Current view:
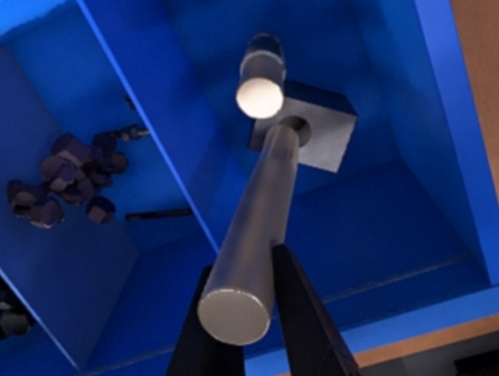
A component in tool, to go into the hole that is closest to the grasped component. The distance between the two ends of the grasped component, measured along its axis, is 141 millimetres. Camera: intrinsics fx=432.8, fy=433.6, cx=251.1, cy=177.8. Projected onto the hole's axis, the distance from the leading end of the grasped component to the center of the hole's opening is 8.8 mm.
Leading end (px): (282, 139)
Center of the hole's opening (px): (293, 132)
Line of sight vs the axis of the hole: 19°
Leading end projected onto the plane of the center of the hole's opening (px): (282, 134)
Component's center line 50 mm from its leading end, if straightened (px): (285, 178)
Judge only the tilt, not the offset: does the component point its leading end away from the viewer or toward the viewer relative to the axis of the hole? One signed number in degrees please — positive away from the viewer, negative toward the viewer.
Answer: 2
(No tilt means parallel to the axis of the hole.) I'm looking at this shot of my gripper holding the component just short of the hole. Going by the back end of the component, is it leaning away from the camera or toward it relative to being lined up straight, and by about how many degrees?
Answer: Toward the camera, 2°
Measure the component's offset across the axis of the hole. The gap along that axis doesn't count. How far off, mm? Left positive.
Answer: 6 mm
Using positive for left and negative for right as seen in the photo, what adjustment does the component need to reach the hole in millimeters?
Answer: -6 mm
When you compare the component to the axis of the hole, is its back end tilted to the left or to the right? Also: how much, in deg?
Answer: Left, 6°
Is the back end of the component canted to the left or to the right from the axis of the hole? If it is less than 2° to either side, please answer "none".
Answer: Left
